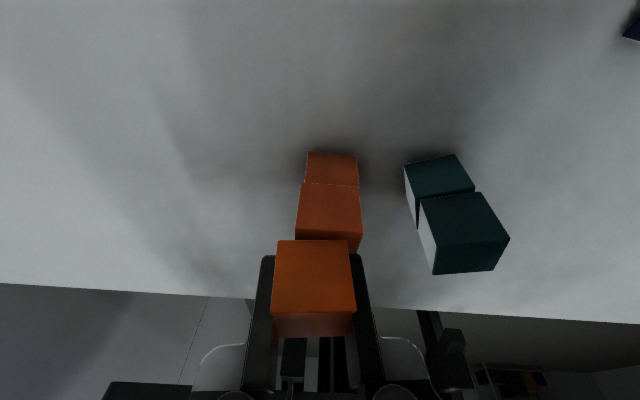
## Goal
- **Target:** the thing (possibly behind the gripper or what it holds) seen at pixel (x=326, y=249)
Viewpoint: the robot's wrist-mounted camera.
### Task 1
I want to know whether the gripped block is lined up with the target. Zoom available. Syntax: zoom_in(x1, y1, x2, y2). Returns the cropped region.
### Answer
zoom_in(250, 220, 410, 380)
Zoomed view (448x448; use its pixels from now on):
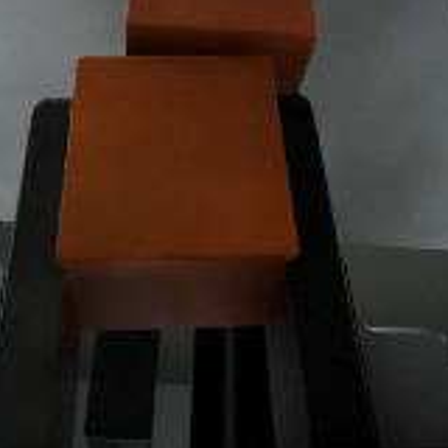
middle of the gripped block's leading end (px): [171, 105]
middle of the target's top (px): [213, 82]
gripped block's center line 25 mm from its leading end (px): [175, 292]
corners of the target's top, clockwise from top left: [123, 21], [321, 35], [287, 131], [125, 120]
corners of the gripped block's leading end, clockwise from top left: [76, 53], [272, 53], [248, 148], [86, 149]
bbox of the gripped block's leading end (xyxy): [76, 53, 272, 149]
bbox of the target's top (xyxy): [123, 21, 321, 131]
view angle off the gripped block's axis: 59°
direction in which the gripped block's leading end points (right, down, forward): [-0.05, -0.70, 0.71]
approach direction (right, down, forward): [0.04, -0.72, 0.69]
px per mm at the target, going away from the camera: 3.7
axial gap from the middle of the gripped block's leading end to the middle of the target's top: 3 mm
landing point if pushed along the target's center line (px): [172, 89]
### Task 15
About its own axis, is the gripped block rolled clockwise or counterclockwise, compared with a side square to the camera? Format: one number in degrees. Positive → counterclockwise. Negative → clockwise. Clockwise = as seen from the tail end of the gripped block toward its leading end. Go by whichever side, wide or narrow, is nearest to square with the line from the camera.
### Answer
-3
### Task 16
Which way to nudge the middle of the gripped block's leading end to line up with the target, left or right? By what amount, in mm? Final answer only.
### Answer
right, 6 mm
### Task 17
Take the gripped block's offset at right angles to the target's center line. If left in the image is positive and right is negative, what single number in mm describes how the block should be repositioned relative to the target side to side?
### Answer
-6 mm
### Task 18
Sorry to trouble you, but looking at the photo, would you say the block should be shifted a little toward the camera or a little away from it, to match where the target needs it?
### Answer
toward
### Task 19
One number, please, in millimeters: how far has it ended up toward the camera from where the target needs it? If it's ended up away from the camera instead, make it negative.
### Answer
-3 mm
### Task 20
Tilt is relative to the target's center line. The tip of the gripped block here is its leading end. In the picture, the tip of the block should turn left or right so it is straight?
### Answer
right
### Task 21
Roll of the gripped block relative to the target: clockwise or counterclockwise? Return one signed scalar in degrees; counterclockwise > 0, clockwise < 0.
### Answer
0
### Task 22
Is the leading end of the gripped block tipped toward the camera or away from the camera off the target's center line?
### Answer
away
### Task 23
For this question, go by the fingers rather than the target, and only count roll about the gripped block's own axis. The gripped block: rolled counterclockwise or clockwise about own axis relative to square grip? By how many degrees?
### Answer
clockwise, 1°
